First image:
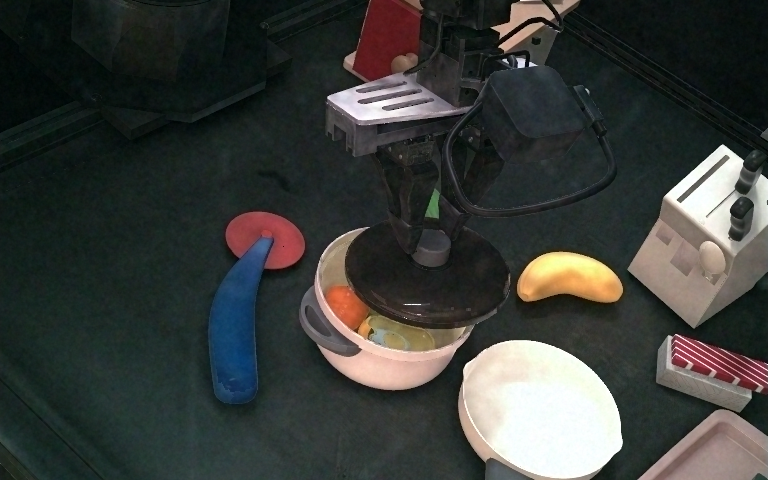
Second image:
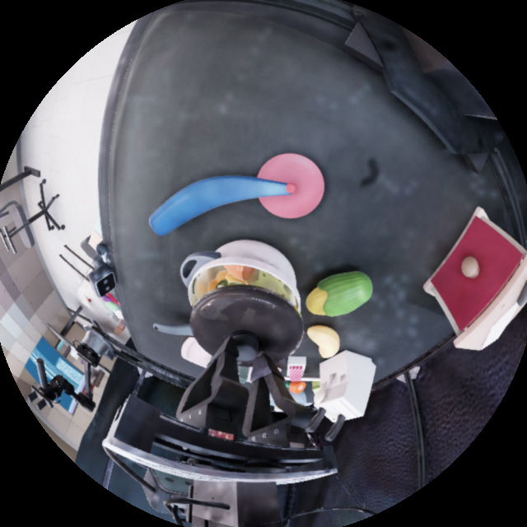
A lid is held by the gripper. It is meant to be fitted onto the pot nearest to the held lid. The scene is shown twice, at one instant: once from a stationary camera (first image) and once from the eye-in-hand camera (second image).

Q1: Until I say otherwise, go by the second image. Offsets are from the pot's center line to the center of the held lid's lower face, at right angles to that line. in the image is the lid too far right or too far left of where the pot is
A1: too far right

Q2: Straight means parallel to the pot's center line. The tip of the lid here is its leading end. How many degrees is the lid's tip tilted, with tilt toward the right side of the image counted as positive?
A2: -3°

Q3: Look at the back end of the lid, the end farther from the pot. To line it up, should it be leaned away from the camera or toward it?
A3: Away

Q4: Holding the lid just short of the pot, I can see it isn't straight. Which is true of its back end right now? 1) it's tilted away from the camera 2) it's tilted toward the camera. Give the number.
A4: 2

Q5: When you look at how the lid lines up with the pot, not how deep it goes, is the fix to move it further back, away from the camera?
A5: No

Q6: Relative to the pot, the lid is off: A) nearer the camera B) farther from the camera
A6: B
